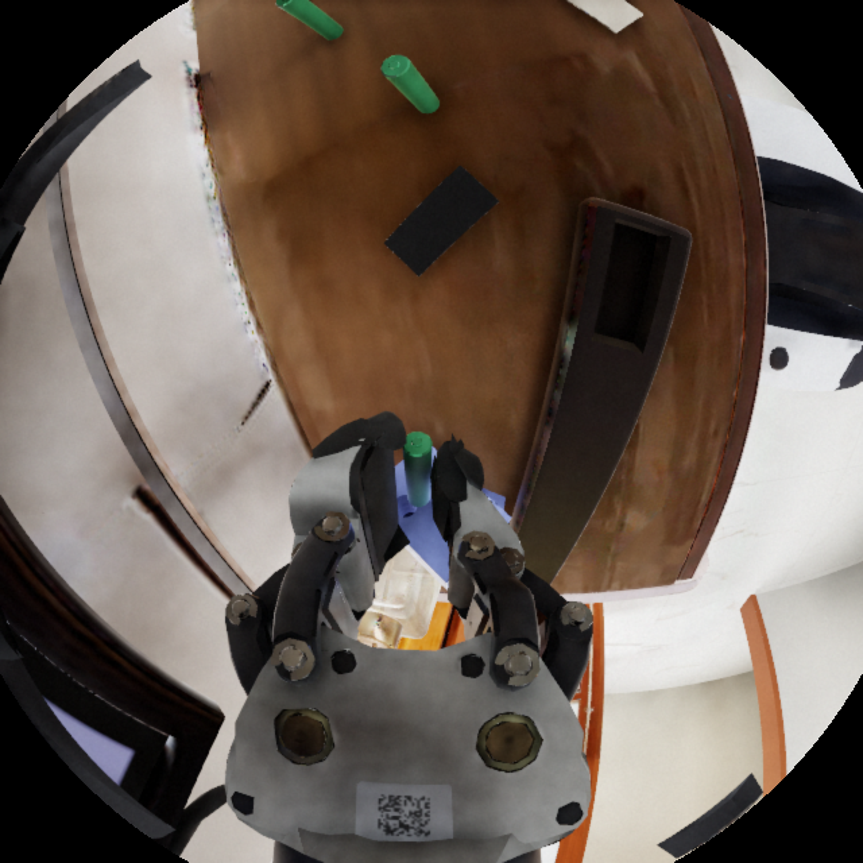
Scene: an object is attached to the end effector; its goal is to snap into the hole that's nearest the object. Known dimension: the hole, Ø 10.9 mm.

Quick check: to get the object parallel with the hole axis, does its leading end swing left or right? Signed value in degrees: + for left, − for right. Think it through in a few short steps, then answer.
Leading end at [418, 497]
30 mm back along its center line: [417, 463]
If it were straight, that would be at [412, 468]
The difference has a component of 6.9 px right
At about 2.72 px/mm, that's 6.9 / 2.72 = 2.5 mm
Its back end leans asin(2.5 / 30) = 5° that way, so its leading end points left
Final answer: -5

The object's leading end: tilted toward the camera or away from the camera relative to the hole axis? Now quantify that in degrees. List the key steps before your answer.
If it were straight, the object would be seen about 21° from end-on
It's seen about 24° from end-on
Its back end leans 24 - 21 = 3° away from the camera, so its leading end points toward the camera
Final answer: 3 deg toward

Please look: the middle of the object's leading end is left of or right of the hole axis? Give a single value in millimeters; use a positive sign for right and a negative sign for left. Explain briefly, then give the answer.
Leading end at [418, 497], hole at [405, 505]
Gap along the axis ≈ 4.2 mm
Pushed straight in, it lands at [419, 500]
Its miss has a component of 15.3 px right
Scale that way ≈ 2.19 px/mm
Offset = 15.3 / 2.19 = 7.0 mm
Final answer: 7.0

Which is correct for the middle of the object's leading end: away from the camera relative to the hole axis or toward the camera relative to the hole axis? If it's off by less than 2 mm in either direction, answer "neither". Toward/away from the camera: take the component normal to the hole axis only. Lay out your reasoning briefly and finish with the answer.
Leading end at [418, 497], hole at [405, 505]
Gap along the axis ≈ 4.2 mm
Pushed straight in, it lands at [419, 500]
Its miss has a component of 1.5 px away from the camera
Scale that way ≈ 2.05 px/mm
Offset = 1.5 / 2.05 = 0.7 mm
Final answer: neither

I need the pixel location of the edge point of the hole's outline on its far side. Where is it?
[402, 495]

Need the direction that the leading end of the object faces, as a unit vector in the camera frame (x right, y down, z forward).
[-0.02, 0.58, 0.82]

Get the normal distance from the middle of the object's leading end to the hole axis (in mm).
7.0
